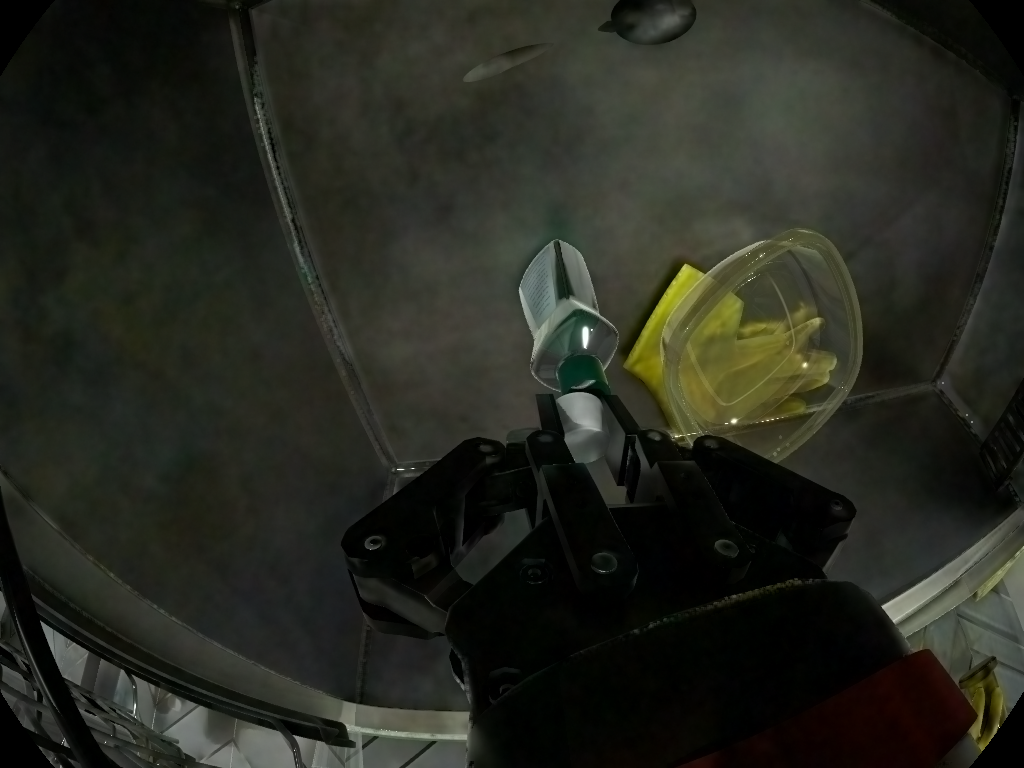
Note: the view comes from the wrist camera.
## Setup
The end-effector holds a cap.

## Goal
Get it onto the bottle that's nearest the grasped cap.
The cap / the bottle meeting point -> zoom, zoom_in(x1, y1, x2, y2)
zoom_in(510, 350, 650, 490)
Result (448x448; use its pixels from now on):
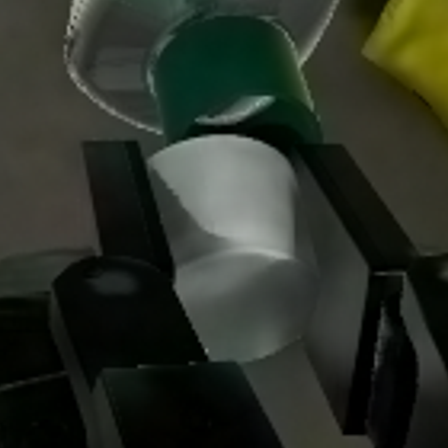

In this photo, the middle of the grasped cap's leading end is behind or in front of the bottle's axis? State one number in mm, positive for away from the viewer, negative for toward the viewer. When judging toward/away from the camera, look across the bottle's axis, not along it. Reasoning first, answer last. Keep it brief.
Leading end at (208, 197), bottle at (246, 151)
Gap along the axis ≈ 4.4 mm
Pushed straight on, it lands at (203, 174)
Its miss has a component of 11.3 px away from the viewer
Scale that way ≈ 5.62 px/mm
Offset = 11.3 / 5.62 = 2.0 mm
Answer: 2.0

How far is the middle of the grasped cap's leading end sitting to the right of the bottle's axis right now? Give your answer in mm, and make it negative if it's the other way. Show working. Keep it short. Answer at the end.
Leading end at (208, 197), bottle at (246, 151)
Gap along the axis ≈ 4.4 mm
Pushed straight on, it lands at (203, 174)
Its miss has a component of 47.8 px to the left
Scale that way ≈ 7.71 px/mm
Offset = 47.8 / 7.71 = 6.2 mm
Answer: -6.2

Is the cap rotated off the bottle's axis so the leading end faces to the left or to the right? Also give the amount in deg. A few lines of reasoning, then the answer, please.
Leading end at (208, 197)
10 mm back along its center line: (220, 257)
If it were straight, that would be at (221, 253)
The difference has a component of 2.5 px to the left
At about 8.17 px/mm, that's 2.5 / 8.17 = 0.3 mm
Its tail end leans asin(0.3 / 10) = 2° that way, so its leading end points to the right
Answer: 2° right

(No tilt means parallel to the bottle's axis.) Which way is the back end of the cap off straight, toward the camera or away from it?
Away from the camera, by 4°.
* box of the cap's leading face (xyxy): [119, 134, 296, 255]
